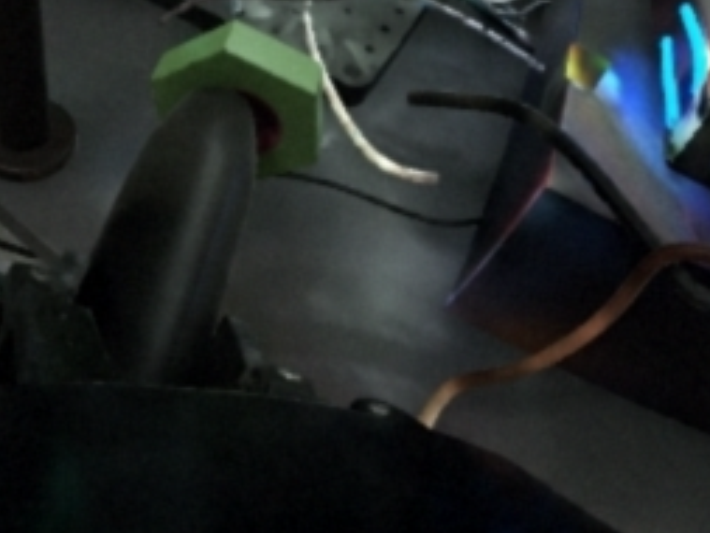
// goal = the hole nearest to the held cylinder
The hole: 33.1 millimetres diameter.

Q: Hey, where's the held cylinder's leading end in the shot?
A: x=218, y=110
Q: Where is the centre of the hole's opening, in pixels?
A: x=234, y=124
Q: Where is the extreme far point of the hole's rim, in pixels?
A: x=224, y=152
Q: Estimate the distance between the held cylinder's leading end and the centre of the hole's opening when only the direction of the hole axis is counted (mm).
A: 2
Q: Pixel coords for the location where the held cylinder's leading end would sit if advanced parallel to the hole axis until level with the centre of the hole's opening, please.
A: x=220, y=106
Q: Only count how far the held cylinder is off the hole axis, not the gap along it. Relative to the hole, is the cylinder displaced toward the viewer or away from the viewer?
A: Toward the viewer
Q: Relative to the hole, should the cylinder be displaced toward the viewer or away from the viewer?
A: Away from the viewer
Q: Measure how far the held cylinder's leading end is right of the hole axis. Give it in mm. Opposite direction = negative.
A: -7
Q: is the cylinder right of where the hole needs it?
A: no
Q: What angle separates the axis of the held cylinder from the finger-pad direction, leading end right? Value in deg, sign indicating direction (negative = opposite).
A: 0
